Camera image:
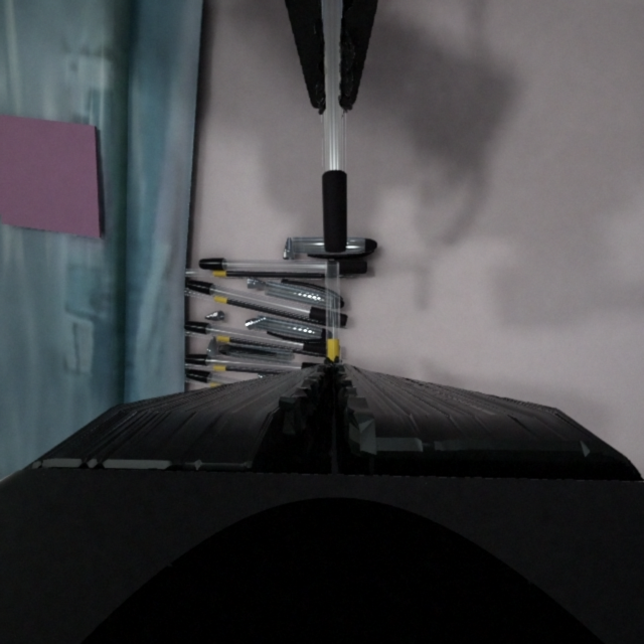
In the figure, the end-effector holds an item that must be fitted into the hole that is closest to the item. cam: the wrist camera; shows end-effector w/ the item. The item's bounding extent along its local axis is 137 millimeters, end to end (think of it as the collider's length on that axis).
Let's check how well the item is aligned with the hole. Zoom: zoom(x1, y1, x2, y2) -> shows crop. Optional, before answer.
zoom(280, 230, 400, 350)
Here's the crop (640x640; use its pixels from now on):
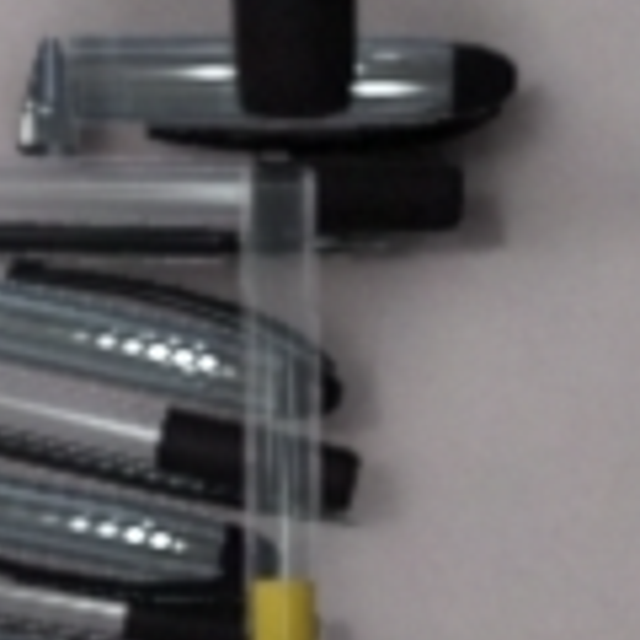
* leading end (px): (277, 175)
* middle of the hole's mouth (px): (295, 114)
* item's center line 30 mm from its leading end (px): (284, 568)
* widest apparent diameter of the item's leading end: 72 px
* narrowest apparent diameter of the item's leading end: 23 px
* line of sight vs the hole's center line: 87 degrees
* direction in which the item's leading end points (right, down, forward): [-0.01, -1.00, 0.07]
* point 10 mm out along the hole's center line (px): (299, 248)
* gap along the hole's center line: 4.5 mm
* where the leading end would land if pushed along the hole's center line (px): (275, 115)
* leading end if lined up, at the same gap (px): (297, 174)
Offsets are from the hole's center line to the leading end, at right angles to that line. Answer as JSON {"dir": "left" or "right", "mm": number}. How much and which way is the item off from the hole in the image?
{"dir": "left", "mm": 1.5}
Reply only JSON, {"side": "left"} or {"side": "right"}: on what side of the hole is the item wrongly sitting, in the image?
{"side": "left"}
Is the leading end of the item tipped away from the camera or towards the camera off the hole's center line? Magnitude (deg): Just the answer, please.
away, 18 degrees
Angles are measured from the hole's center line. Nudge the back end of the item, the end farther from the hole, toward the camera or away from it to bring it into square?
Away from it
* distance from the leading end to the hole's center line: 1.5 mm
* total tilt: 18 degrees
